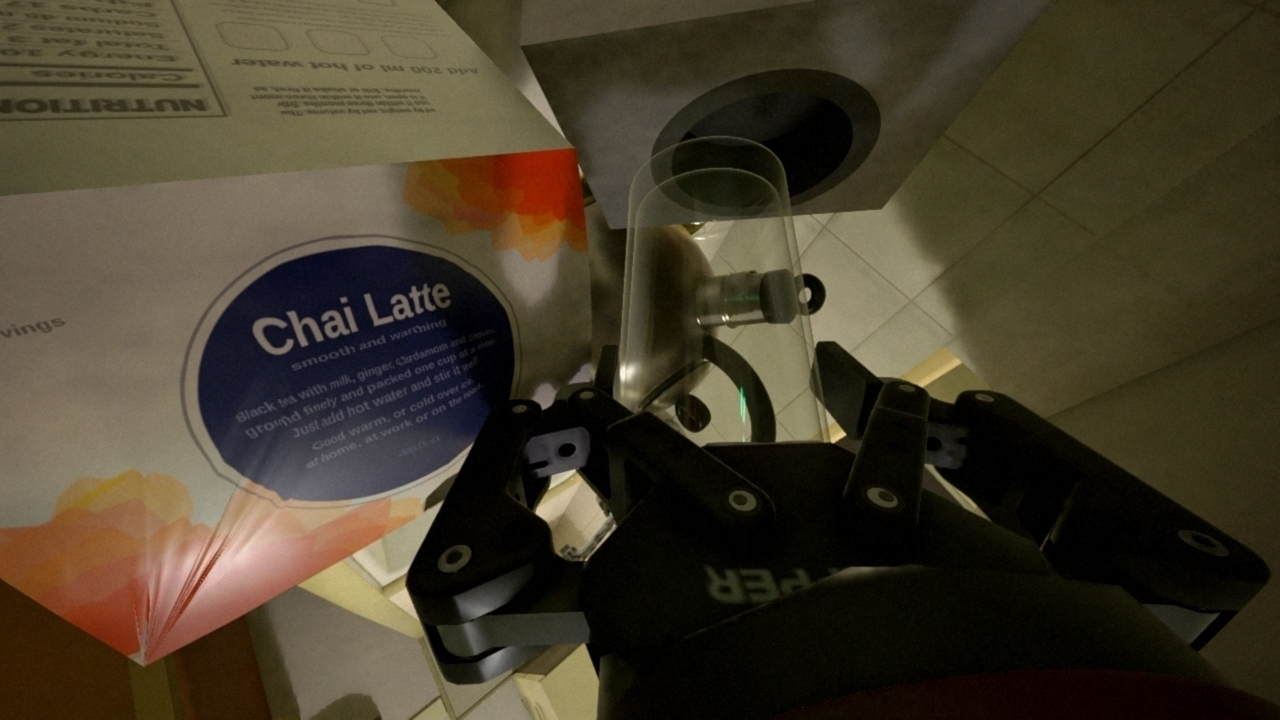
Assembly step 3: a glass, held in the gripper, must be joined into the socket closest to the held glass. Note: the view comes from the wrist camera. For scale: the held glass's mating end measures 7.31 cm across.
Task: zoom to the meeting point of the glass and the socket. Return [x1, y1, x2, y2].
[450, 0, 1000, 550]
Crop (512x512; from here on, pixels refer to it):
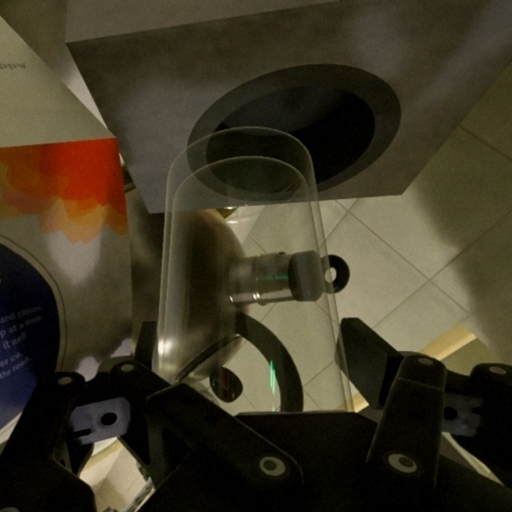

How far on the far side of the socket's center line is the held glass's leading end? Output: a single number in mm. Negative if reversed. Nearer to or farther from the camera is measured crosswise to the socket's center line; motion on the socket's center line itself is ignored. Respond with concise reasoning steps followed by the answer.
Leading end at (236, 172), socket at (285, 150)
Gap along the axis ≈ 6.4 mm
Pushed straight in, it lands at (236, 160)
Its miss has a component of 3.1 px further from the camera
Scale that way ≈ 1.28 px/mm
Offset = 3.1 / 1.28 = 2.4 mm
=> +2.4

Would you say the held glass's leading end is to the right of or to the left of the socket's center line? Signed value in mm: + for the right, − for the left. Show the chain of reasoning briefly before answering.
Leading end at (236, 172), socket at (285, 150)
Gap along the axis ≈ 6.4 mm
Pushed straight in, it lands at (236, 160)
Its miss has a component of 49.5 px to the left
Scale that way ≈ 2.14 px/mm
Offset = 49.5 / 2.14 = 23.1 mm
=> -23.1

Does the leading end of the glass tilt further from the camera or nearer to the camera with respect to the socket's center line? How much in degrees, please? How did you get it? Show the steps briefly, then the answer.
If it were straight, the glass would be seen about 58° from end-on
It's seen about 57° from end-on
Its tail end leans 58 - 57 = 1° nearer to the camera, so its leading end points further from the camera
=> 1° further

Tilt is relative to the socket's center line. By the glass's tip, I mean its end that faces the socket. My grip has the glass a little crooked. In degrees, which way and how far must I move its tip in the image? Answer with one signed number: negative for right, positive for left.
-2°

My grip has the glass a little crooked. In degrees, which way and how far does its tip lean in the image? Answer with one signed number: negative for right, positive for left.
2°
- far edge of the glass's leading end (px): (241, 205)
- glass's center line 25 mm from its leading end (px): (239, 220)
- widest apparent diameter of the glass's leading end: 138 px
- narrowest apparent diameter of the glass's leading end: 81 px
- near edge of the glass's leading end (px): (230, 125)
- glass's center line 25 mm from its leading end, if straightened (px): (237, 220)
